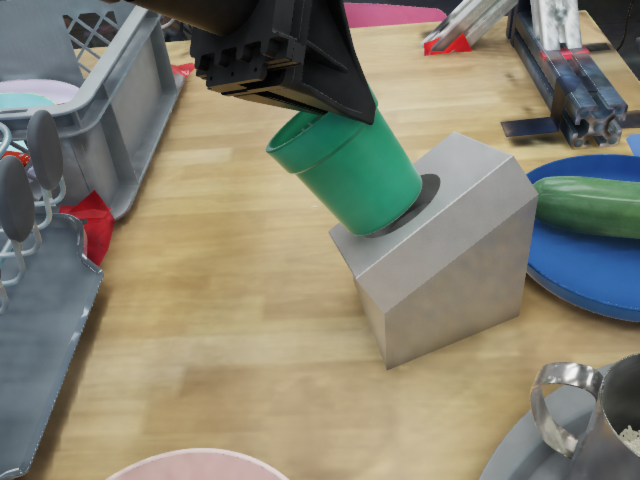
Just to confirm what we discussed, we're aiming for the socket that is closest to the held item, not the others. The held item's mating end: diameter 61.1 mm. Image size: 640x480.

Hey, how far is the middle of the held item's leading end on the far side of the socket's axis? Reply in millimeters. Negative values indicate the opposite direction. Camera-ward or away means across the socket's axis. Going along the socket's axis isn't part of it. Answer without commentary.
+6
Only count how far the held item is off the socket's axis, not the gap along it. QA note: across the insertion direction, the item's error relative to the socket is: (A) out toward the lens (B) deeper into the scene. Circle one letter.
B
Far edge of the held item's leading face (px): [379, 197]
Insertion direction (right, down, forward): [0.60, 0.72, 0.34]
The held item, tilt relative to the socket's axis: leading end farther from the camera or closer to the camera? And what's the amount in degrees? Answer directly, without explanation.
Closer, 2 deg
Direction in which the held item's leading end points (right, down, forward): [0.61, 0.73, 0.31]
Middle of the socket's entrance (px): [399, 205]
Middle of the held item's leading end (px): [387, 208]
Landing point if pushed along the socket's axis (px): [388, 209]
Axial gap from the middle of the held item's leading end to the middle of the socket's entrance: 1 mm
